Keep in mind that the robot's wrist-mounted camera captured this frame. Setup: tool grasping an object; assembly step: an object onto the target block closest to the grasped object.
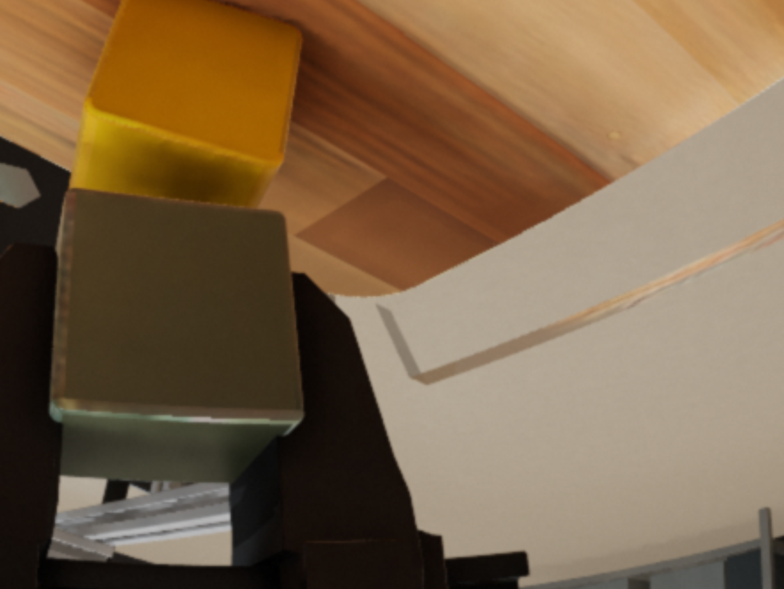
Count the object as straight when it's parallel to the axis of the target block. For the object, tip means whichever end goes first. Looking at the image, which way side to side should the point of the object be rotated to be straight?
Right
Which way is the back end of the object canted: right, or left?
It's canted right.
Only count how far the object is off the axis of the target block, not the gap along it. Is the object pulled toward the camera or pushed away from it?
pulled
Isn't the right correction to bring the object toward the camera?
No
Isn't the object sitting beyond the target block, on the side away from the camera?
No
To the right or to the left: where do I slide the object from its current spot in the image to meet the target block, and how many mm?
To the left, 1.5 mm
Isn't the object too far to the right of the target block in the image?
Yes
